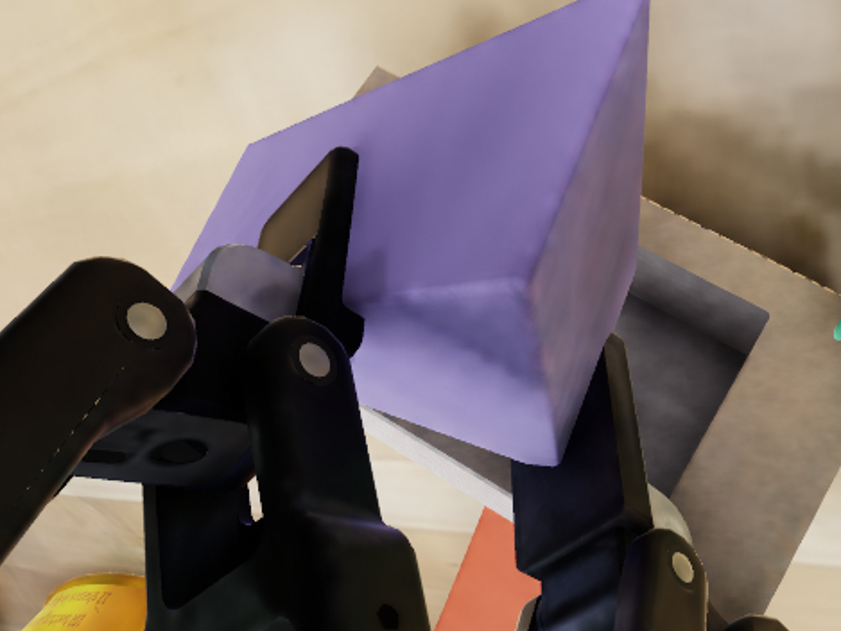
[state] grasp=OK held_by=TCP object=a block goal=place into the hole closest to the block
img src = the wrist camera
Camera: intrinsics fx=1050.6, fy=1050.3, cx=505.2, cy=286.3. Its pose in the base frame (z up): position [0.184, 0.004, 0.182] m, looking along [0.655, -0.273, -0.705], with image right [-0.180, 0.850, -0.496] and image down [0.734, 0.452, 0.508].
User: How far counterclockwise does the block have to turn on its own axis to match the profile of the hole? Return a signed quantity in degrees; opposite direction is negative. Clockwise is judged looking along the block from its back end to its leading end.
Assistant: -11

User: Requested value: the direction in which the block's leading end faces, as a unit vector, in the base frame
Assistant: [0.87, 0.01, -0.49]

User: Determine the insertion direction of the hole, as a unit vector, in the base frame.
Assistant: [0.87, 0.00, -0.50]

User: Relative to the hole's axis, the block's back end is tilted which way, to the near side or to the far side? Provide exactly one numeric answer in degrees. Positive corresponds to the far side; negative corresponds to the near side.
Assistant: 1

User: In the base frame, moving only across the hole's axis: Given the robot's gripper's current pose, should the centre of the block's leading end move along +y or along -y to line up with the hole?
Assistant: +y

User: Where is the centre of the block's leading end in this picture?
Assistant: (392, 298)

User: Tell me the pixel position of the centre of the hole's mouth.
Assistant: (532, 303)

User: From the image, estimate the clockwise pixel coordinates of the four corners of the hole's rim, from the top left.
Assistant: (419, 133), (773, 313), (665, 505), (303, 294)

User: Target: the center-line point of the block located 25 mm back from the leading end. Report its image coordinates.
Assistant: (360, 234)

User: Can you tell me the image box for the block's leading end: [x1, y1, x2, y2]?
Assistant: [152, 146, 639, 478]

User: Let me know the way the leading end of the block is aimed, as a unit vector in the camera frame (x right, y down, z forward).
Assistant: [0.09, 0.39, 0.92]

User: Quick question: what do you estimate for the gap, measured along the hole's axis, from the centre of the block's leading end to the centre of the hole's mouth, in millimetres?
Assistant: 13.7

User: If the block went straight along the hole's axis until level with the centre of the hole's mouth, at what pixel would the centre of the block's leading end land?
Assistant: (407, 326)

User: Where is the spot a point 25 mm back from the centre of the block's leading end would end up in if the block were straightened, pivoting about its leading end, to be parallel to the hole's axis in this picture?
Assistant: (360, 235)
